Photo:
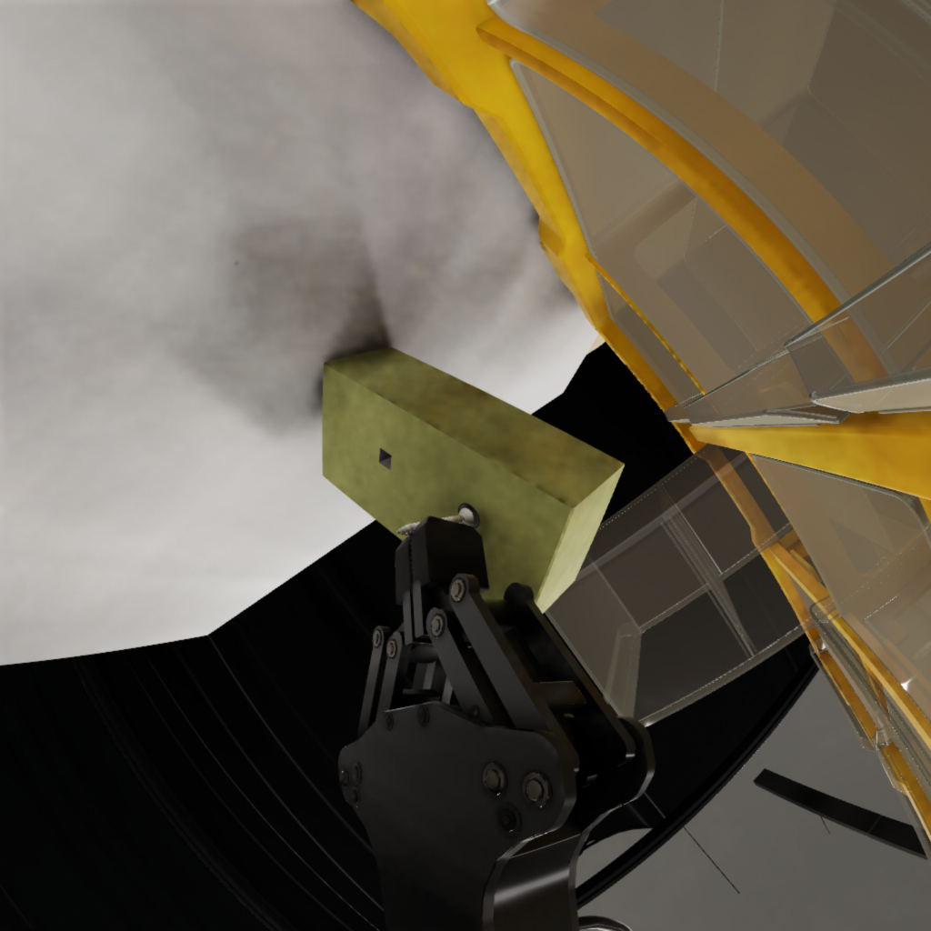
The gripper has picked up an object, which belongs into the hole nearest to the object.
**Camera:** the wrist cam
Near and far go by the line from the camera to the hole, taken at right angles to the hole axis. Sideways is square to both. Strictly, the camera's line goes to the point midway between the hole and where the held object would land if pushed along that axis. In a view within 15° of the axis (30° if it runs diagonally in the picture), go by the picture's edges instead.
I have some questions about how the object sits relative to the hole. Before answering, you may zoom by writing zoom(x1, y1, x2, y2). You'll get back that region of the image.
zoom(380, 480, 510, 610)
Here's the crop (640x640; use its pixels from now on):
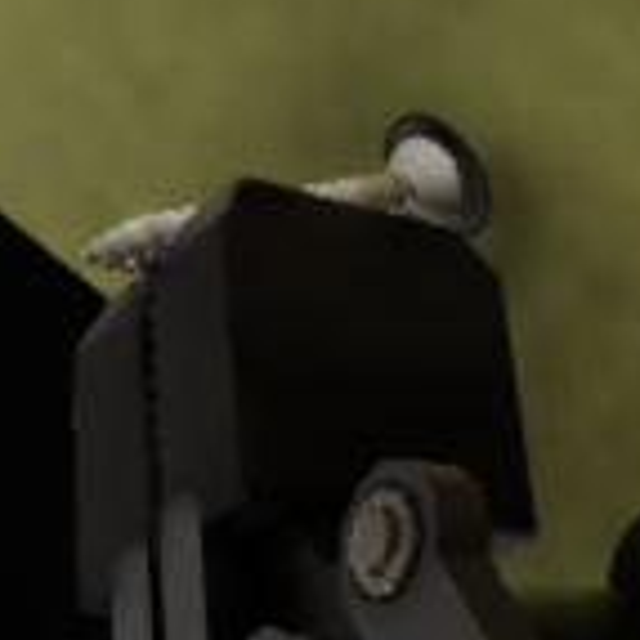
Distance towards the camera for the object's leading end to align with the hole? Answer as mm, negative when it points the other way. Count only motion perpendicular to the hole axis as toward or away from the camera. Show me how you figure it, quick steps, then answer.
Leading end at (428, 191), hole at (436, 177)
Gap along the axis ≈ 3.1 mm
Pushed straight in, it lands at (461, 171)
Its miss has a component of 24.9 px towards the camera
Scale that way ≈ 10.76 px/mm
Offset = 24.9 / 10.76 = 2.3 mm
=> -2.3
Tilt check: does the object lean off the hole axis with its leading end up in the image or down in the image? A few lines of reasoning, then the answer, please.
Leading end at (428, 191)
20 mm back along its center line: (163, 241)
If it were straight, that would be at (193, 337)
The difference has a component of 97.0 px up in the image
At about 18.33 px/mm, that's 97.0 / 18.33 = 5.3 mm
Its rear end leans asin(5.3 / 20) = 15° that way, so its leading end points down in the image
=> down
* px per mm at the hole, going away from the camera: 10.6
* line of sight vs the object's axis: 47°
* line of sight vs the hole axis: 49°
